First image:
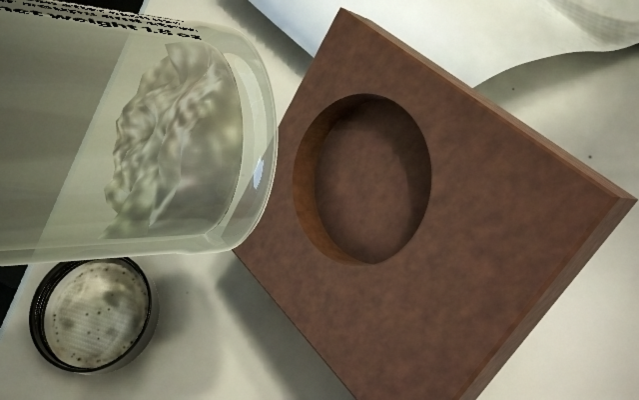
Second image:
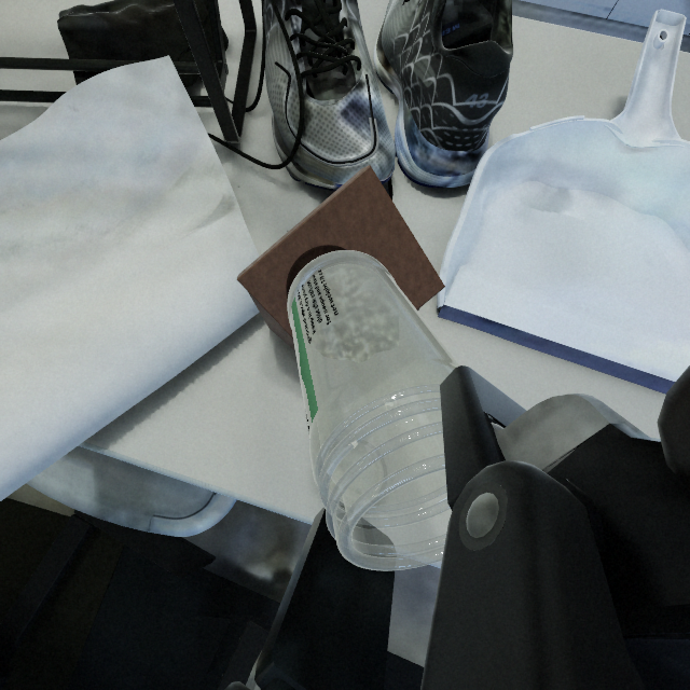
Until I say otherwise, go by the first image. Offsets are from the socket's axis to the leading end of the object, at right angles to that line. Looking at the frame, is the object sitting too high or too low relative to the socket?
Too high
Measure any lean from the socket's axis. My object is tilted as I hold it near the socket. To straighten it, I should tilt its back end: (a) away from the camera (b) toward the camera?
b
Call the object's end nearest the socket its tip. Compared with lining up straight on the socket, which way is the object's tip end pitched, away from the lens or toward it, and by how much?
Toward the lens, 13°
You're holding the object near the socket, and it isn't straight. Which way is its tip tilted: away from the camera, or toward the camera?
toward
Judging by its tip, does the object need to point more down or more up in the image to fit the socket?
down
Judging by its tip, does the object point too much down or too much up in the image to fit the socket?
up
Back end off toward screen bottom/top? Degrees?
Toward screen bottom, 4°
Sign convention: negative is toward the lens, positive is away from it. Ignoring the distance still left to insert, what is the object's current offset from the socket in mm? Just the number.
-3.1
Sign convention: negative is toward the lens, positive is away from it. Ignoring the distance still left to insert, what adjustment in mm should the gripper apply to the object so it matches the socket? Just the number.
3.1
